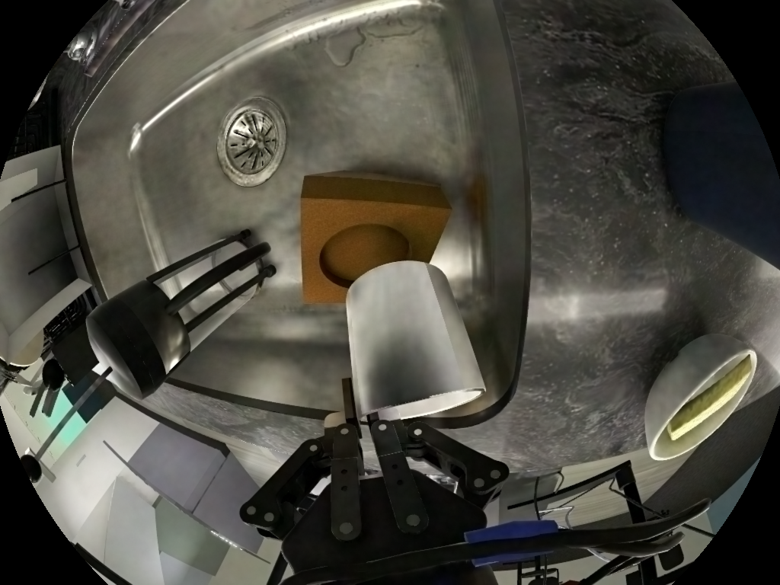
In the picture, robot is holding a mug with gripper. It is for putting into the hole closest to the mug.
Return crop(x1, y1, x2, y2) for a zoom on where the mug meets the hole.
crop(220, 150, 560, 490)
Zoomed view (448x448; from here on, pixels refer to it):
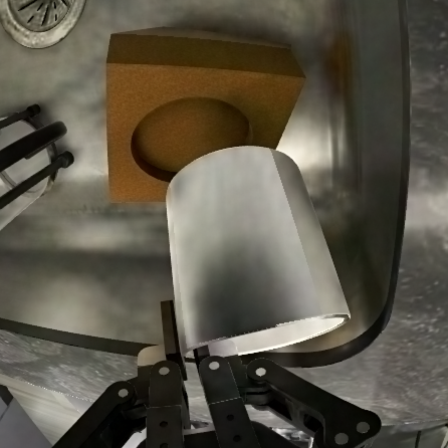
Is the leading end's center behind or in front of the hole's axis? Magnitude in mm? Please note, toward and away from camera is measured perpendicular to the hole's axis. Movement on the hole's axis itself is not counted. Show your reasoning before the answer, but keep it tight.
Leading end at [233, 185], hole at [192, 145]
Gap along the axis ≈ 37.7 mm
Pushed straight in, it lands at [222, 139]
Its miss has a component of 0.7 px toward the viewer
Scale that way ≈ 1.09 px/mm
Offset = 0.7 / 1.09 = 0.6 mm
Answer: in front, 0.6 mm
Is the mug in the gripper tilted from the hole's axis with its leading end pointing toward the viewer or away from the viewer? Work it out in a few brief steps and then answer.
Leading end at [233, 185]
50 mm back along its center line: [251, 267]
If it were straight, that would be at [250, 264]
The difference has a component of 3.5 px away from the viewer
At about 0.81 px/mm, that's 3.5 / 0.81 = 4.3 mm
Its tail end leans asin(4.3 / 50) = 5° that way, so its leading end points toward the viewer
Answer: toward
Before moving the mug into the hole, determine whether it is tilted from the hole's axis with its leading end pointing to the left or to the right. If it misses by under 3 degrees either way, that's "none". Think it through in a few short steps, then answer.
Leading end at [233, 185]
50 mm back along its center line: [251, 267]
If it were straight, that would be at [250, 264]
The difference has a component of 0.4 px to the right
At about 1.99 px/mm, that's 0.4 / 1.99 = 0.2 mm
Its tail end leans asin(0.2 / 50) = 0° that way
Answer: none
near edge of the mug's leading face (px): [228, 145]
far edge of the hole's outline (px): [201, 182]
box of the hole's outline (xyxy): [130, 96, 252, 184]
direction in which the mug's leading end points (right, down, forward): [-0.17, -0.83, 0.52]
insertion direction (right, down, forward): [-0.16, -0.79, 0.60]
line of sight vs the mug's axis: 58 degrees
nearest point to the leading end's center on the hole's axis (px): [199, 192]
